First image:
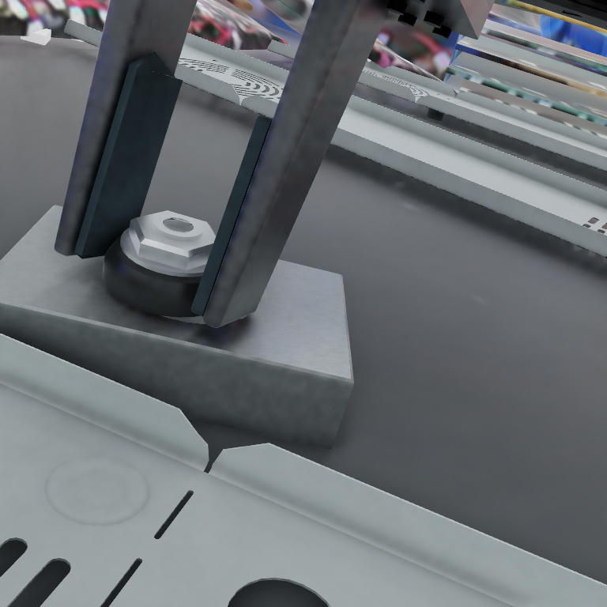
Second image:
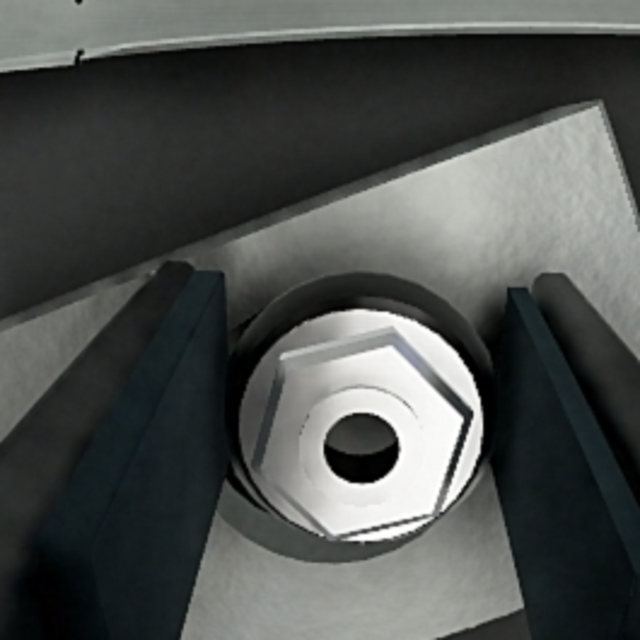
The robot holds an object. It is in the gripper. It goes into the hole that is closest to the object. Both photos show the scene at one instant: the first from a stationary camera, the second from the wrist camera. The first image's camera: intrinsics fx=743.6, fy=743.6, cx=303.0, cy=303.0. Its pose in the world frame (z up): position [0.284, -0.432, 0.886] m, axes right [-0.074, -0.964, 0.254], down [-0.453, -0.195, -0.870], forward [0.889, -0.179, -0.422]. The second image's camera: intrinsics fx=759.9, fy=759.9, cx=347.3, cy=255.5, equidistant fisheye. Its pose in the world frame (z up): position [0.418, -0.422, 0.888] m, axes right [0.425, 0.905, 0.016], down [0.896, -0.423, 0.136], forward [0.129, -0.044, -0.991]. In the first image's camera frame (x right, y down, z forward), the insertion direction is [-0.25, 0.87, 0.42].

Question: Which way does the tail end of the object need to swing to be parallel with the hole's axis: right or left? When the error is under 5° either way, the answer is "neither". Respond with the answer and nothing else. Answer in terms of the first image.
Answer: neither
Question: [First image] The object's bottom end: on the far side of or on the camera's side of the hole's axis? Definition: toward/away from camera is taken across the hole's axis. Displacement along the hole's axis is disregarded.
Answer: camera's side
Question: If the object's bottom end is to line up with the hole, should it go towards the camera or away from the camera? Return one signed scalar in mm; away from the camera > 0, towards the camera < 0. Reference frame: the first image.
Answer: 2.9
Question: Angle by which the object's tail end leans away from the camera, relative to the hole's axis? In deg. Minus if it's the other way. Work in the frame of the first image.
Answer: -4
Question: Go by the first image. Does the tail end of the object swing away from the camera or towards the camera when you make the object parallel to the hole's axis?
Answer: away
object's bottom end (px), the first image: (167, 282)
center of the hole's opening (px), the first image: (187, 288)
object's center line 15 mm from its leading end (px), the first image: (178, 224)
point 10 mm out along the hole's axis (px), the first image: (195, 250)
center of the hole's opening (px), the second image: (330, 438)
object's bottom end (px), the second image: (360, 405)
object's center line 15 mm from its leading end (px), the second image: (361, 448)
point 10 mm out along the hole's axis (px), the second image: (330, 474)
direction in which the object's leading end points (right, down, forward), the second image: [0.00, -0.07, 1.00]
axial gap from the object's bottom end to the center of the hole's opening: 2.0 mm
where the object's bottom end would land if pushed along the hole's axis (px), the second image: (359, 399)
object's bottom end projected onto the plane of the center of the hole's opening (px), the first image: (166, 289)
